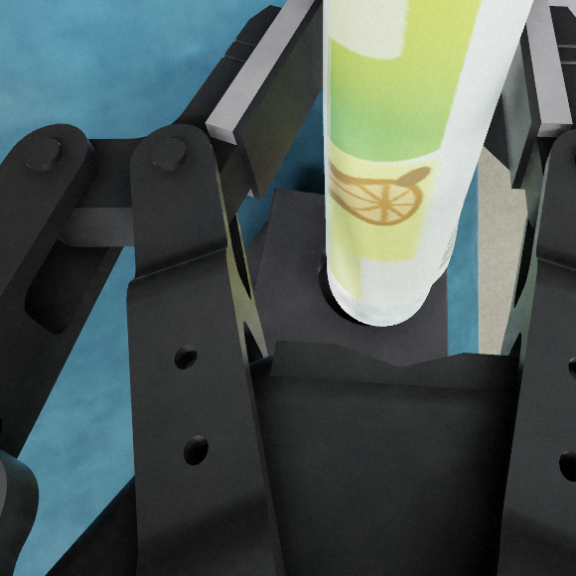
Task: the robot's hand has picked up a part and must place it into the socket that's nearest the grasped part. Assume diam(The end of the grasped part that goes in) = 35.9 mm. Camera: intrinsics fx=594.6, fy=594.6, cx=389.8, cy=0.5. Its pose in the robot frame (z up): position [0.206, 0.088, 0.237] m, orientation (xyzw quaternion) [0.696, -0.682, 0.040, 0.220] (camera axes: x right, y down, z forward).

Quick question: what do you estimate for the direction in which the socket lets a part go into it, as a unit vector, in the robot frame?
[-0.87, -0.07, -0.48]

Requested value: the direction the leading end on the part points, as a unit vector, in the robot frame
[-0.86, -0.17, -0.48]

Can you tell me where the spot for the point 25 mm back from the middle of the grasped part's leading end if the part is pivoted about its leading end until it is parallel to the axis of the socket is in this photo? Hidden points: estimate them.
(391, 237)

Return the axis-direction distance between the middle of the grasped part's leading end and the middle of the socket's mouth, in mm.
19.5

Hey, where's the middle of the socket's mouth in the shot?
(367, 272)

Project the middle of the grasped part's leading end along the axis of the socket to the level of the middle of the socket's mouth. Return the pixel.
(371, 293)

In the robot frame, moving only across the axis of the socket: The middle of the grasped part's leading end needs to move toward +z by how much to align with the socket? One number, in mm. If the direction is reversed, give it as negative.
-6.6

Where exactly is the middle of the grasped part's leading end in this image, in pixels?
(379, 271)

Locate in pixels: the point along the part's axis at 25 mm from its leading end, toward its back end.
(384, 240)

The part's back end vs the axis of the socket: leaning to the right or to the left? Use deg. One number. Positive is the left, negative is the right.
4

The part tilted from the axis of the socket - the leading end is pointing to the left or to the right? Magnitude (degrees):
4 deg right

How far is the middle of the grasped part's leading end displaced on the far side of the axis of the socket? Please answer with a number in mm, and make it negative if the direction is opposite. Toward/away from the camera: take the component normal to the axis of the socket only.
-6.5

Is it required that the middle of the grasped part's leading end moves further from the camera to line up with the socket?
yes

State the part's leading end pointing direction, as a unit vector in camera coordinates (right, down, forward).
[-0.07, 0.70, 0.71]

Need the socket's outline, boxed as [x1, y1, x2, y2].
[318, 225, 415, 325]

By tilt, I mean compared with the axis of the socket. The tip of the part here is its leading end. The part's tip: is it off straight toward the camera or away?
Away, by 3°.

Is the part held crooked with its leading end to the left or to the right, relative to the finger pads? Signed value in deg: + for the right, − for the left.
-4
